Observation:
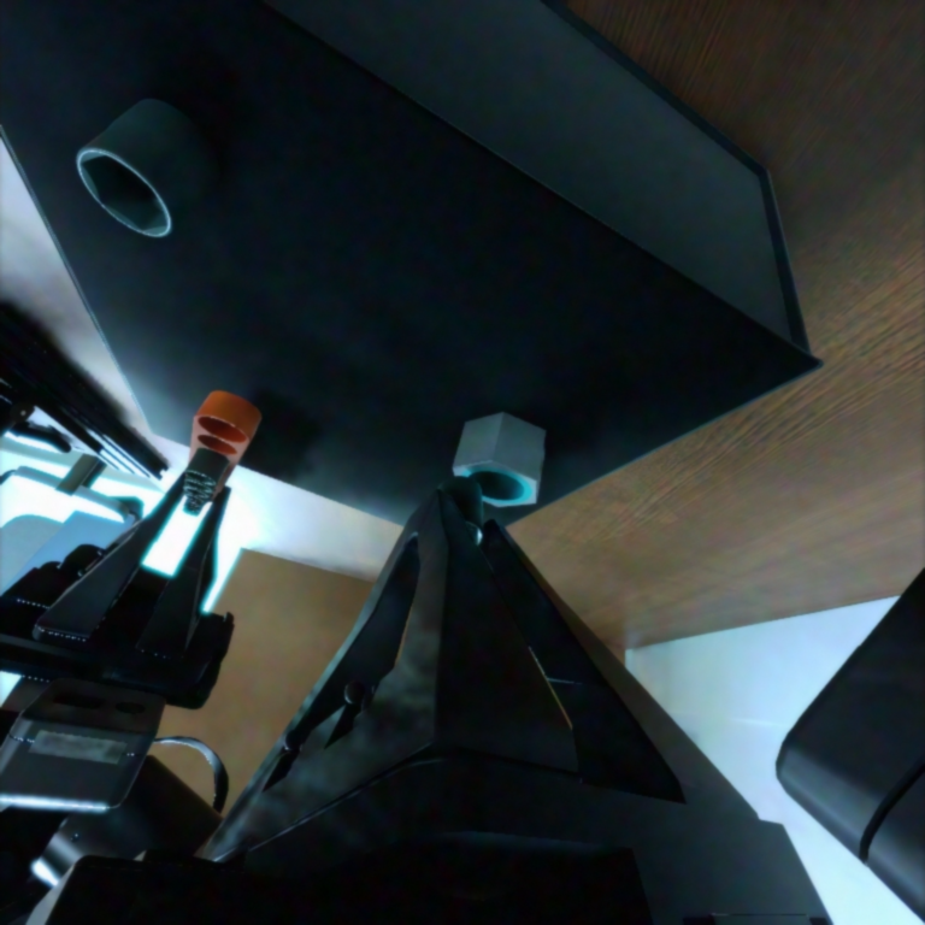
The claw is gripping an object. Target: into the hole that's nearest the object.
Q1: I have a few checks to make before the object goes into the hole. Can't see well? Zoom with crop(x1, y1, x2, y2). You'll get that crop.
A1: crop(340, 370, 560, 590)
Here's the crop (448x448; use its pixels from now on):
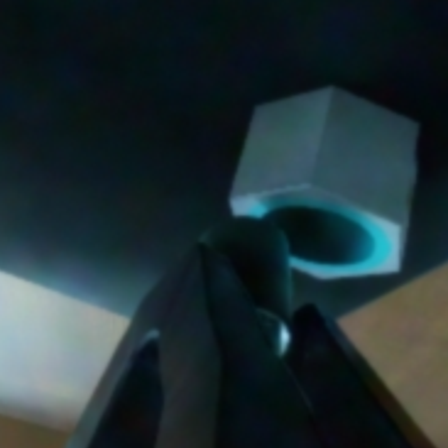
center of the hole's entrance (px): (316, 237)
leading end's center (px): (242, 249)
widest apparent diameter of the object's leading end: 92 px
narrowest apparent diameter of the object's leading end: 70 px
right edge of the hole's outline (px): (375, 252)
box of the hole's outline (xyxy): [258, 206, 376, 265]
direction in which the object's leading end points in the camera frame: [-0.02, -0.59, 0.81]
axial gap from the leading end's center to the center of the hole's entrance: 6.6 mm
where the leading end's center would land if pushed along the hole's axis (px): (252, 212)
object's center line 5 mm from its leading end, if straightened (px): (235, 278)
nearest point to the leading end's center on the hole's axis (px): (308, 274)
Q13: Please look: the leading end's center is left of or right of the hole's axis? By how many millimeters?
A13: 10.7 mm left
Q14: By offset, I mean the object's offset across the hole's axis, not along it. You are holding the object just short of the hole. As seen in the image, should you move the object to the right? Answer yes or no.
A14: Yes
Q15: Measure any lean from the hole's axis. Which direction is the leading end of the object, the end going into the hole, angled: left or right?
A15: left
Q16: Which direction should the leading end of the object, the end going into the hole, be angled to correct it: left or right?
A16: right
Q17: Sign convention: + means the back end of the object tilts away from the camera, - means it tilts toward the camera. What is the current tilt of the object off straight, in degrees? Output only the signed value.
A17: -26
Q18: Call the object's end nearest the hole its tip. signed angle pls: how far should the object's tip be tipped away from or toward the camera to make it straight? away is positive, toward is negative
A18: -26°
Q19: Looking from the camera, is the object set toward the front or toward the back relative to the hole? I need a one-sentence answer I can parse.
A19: It is set toward the front.
